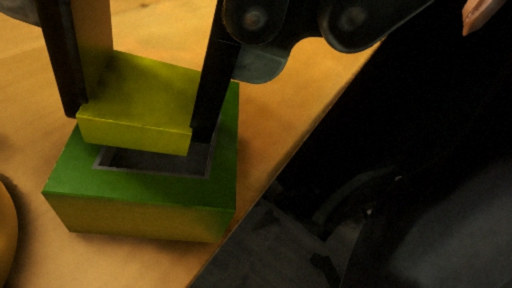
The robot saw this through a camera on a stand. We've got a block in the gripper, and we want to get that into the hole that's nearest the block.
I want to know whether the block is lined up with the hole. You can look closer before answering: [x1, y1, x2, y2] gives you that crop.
[30, 10, 280, 260]
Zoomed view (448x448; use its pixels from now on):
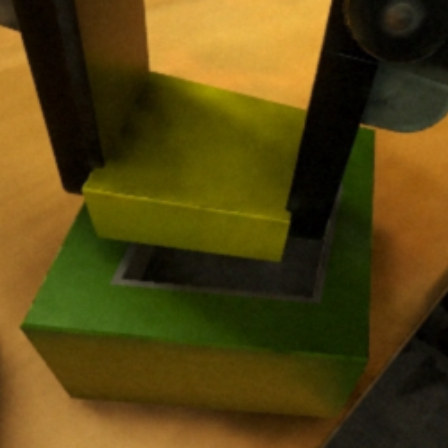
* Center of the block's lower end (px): (215, 195)
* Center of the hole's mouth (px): (243, 226)
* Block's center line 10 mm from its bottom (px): (216, 161)
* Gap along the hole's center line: 4.4 mm
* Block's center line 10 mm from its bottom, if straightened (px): (214, 157)
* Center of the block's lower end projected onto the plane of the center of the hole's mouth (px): (215, 209)

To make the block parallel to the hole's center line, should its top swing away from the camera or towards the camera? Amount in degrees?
5° away

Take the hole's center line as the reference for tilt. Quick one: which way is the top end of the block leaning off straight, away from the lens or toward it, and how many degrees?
Toward the lens, 5°

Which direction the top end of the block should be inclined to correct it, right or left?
It should be inclined to the left.

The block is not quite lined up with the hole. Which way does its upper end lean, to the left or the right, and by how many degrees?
To the right, 2°

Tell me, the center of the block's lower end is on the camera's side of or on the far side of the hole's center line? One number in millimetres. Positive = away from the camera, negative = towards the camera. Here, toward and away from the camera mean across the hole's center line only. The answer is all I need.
4.1

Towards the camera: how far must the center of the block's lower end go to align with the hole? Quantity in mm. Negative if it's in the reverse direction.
4.1

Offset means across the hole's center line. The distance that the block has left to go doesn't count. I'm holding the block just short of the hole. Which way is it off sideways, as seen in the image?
Left.

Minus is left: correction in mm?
5.0 mm
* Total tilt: 5°
